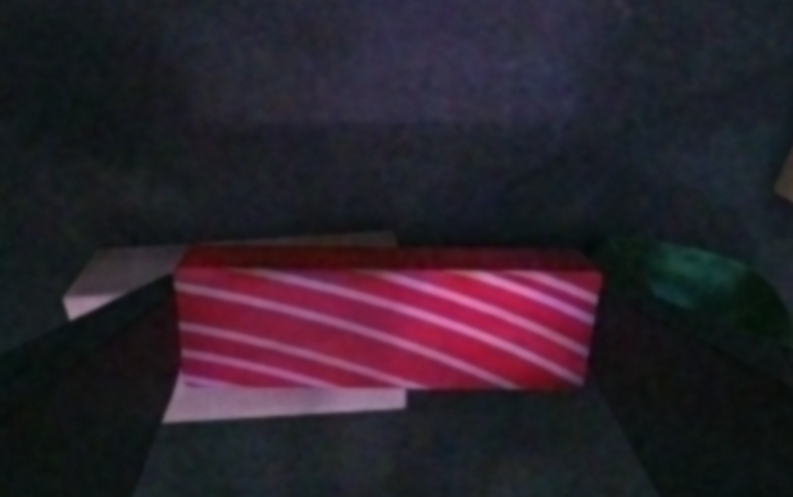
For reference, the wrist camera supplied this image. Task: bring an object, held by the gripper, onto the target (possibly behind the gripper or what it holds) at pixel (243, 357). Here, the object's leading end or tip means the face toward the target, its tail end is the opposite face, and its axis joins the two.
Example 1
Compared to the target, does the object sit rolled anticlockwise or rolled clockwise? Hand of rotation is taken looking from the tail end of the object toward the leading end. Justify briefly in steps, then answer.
Across its leading end, its midline runs from (190, 301) to (571, 305)
Matched to the target, that would run from (192, 314) to (572, 291)
So it's rolled about 5° clockwise
Final answer: clockwise

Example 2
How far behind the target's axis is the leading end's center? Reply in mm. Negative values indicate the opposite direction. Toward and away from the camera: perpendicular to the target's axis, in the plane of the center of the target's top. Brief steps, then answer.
Leading end at (381, 303), target at (243, 357)
Gap along the axis ≈ 4.2 mm
Pushed straight on, it lands at (379, 290)
Its miss has a component of 70.8 px toward the viewer
Scale that way ≈ 3.83 px/mm
Offset = 70.8 / 3.83 = 18.5 mm
Final answer: -18.5

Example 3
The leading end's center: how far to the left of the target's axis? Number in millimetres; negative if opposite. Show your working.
Leading end at (381, 303), target at (243, 357)
Gap along the axis ≈ 4.2 mm
Pushed straight on, it lands at (379, 290)
Its miss has a component of 132.9 px to the right
Scale that way ≈ 4.73 px/mm
Offset = 132.9 / 4.73 = 28.1 mm
Final answer: -28.1

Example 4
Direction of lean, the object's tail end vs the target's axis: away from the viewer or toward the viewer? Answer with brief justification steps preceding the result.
If it were straight, the object would be seen about 37° from end-on
It's seen about 30° from end-on
Its tail end leans 37 - 30 = 7° toward the viewer, so its leading end points away from the viewer
Final answer: toward

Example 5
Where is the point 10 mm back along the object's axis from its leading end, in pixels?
(386, 331)

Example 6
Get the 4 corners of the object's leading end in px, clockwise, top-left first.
(186, 243), (580, 247), (562, 358), (194, 355)

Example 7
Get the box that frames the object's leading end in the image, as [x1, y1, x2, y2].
[186, 243, 580, 358]

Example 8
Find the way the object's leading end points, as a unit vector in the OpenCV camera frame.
[-0.01, -0.31, 0.95]

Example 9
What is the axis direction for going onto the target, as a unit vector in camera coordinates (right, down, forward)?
[-0.01, -0.41, 0.91]

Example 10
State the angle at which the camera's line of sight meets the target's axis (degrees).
42°

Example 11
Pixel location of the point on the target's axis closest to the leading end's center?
(241, 371)
